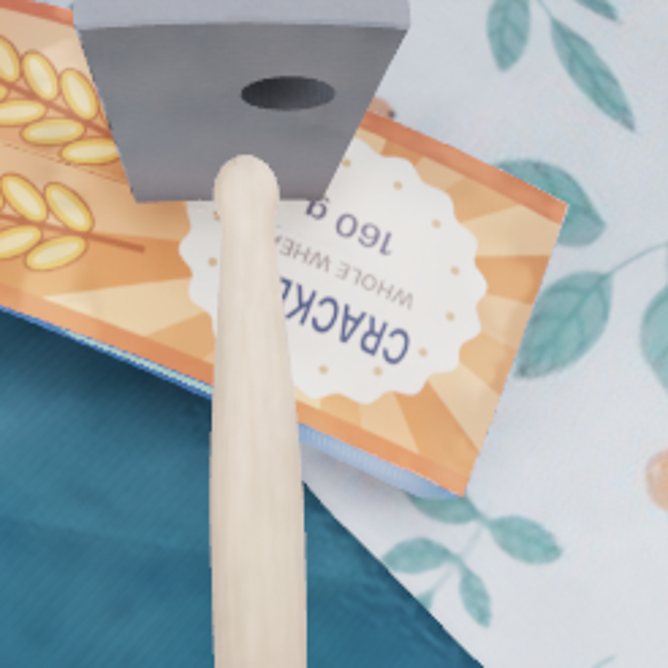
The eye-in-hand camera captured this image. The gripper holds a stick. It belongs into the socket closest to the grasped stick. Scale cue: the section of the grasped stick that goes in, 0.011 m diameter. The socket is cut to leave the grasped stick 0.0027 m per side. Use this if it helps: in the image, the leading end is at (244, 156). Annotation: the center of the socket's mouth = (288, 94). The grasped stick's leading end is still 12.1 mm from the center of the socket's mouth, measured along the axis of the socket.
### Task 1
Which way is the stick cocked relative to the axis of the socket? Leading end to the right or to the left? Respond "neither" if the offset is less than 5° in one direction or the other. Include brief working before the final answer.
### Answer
Leading end at (244, 156)
50 mm back along its center line: (255, 439)
If it were straight, that would be at (251, 439)
The difference has a component of 4.2 px to the right
At about 5.92 px/mm, that's 4.2 / 5.92 = 0.7 mm
Its back end leans asin(0.7 / 50) = 1° that way, so its leading end points to the left
Final answer: neither

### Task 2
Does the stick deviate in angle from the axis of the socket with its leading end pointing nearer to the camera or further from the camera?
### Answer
further

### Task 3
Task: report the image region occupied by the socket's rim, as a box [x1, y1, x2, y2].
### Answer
[240, 76, 335, 110]

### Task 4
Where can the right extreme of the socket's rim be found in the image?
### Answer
(335, 94)

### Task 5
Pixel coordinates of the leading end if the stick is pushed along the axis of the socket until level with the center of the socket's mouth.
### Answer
(242, 94)
